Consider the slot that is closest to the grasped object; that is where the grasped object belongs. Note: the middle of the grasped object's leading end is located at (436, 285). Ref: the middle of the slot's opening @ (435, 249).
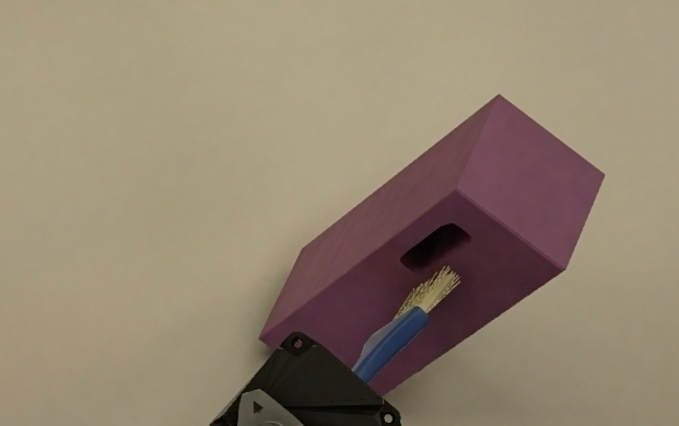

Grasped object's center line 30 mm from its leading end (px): (372, 361)
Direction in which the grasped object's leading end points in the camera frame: [0.51, -0.57, 0.64]
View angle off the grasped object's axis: 51 deg
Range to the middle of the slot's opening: 76.5 cm
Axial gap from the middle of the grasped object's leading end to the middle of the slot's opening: 1.3 mm
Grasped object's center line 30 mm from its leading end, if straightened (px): (395, 378)
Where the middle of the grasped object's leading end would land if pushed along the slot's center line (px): (438, 281)

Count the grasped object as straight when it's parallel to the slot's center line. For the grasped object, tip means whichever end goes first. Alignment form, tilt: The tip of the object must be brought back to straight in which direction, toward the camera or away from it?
The tip must be brought back 3° toward the camera.

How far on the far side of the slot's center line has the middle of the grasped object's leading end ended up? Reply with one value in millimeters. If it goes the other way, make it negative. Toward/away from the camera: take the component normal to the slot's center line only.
+10.6

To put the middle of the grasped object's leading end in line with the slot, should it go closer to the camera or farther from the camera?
Closer

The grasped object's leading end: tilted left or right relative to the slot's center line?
Right

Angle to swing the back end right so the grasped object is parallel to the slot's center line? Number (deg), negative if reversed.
+12
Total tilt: 13 deg
